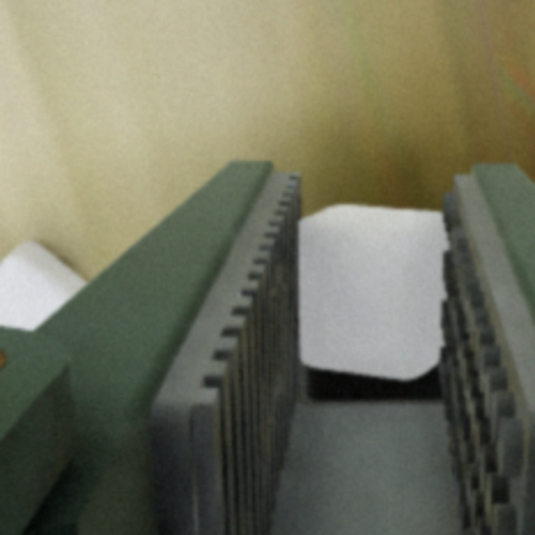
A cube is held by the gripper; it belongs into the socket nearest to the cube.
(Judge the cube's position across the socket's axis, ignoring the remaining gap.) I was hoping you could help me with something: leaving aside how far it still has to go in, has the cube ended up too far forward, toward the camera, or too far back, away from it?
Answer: forward

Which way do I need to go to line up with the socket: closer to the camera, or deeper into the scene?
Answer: Deeper into the scene.

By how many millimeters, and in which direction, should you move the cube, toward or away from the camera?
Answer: 3.2 mm away from the camera

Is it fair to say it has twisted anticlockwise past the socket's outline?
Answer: No

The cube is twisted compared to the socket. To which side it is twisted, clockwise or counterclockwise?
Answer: Clockwise

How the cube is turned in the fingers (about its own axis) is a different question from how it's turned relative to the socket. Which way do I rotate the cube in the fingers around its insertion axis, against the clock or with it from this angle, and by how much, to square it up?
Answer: Against the clock, 24°

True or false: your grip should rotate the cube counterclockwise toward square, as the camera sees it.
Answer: True

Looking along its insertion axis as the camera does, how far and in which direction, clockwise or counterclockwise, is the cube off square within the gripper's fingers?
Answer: It's 24° clockwise off square in the fingers.

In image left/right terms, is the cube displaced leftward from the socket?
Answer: Yes

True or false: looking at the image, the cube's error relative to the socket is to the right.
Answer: False

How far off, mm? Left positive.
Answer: 0.7 mm
